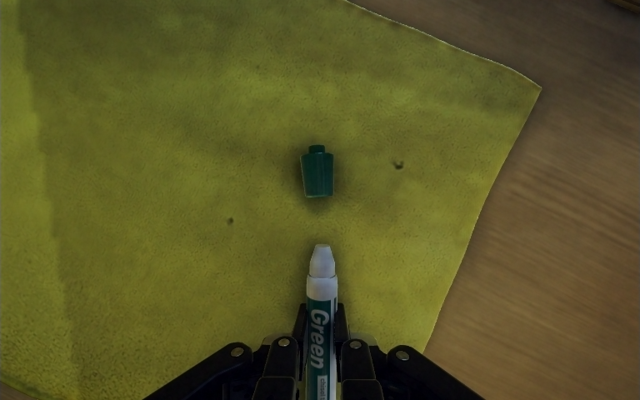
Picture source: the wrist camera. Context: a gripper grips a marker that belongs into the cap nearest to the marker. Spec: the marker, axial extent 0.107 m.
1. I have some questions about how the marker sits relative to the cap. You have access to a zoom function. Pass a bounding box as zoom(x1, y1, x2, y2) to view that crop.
zoom(210, 130, 400, 320)
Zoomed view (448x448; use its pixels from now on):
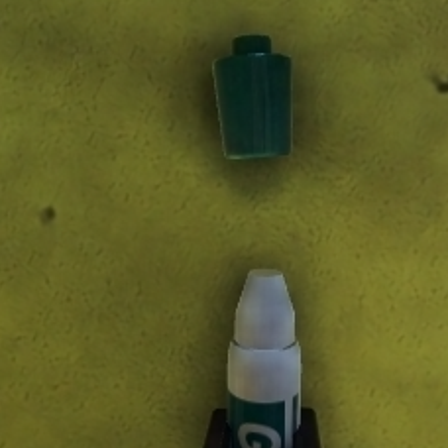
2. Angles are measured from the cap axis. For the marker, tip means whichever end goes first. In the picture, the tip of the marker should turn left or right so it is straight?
left
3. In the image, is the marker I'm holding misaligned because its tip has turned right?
Yes
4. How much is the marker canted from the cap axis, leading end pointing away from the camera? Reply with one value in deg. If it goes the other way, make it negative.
-0.5
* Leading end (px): [265, 272]
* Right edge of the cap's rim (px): [288, 154]
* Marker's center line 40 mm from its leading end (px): [263, 433]
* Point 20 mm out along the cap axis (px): [263, 239]
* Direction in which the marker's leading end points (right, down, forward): [0.01, -1.00, -0.05]
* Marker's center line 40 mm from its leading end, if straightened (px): [275, 434]
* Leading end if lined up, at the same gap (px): [265, 272]
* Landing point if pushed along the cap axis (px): [258, 156]
